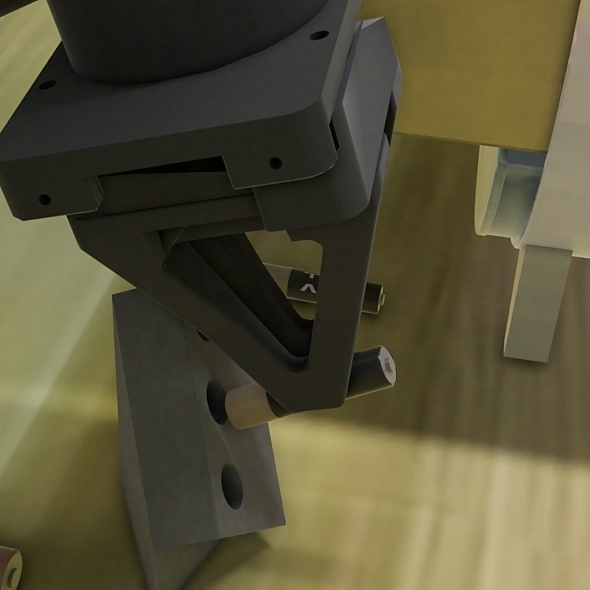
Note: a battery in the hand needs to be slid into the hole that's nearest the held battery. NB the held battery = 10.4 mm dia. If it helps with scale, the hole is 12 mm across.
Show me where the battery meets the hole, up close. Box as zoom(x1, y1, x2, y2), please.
zoom(170, 350, 310, 490)
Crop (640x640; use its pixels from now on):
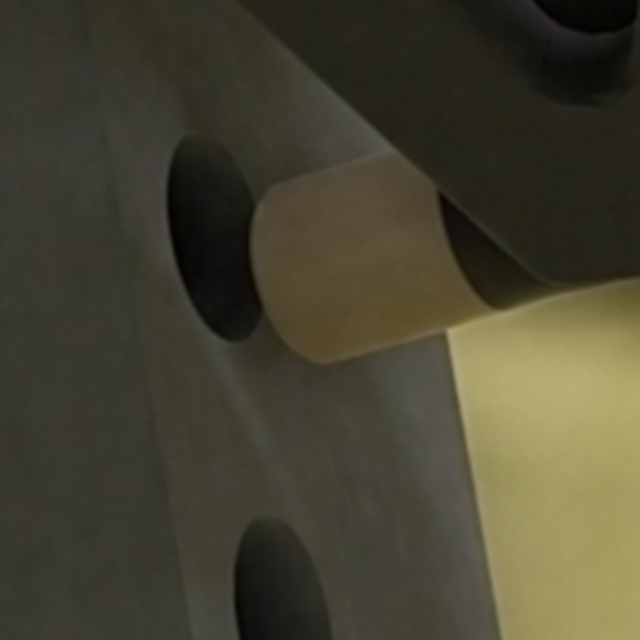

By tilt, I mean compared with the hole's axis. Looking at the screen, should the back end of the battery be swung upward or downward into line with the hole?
downward

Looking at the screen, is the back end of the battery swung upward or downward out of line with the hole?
upward

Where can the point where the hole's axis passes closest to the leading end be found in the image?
(268, 225)

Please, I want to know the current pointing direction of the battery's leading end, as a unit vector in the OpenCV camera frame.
[-0.87, 0.28, 0.39]

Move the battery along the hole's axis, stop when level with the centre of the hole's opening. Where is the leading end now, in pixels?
(242, 287)

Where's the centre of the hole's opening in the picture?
(217, 237)

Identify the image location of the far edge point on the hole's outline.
(261, 227)

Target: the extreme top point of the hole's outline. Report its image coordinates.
(194, 131)

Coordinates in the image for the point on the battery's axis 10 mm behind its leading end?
(449, 230)

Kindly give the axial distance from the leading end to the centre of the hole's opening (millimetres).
3.2 mm

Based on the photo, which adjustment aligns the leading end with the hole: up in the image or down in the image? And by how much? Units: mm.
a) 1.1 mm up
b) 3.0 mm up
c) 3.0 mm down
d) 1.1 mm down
b

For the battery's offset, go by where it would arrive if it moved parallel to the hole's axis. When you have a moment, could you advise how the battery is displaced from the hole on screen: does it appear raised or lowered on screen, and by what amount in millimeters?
Lowered, 3.0 mm

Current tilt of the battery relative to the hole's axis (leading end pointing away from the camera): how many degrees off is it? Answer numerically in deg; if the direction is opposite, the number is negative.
2

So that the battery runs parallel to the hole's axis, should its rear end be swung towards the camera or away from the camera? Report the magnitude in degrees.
Away, 2°

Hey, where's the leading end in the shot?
(294, 276)

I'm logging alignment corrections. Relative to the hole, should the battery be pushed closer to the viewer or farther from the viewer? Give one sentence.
It should be pushed closer to the viewer.

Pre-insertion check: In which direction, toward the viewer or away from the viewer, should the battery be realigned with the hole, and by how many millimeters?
Toward the viewer, 1.9 mm
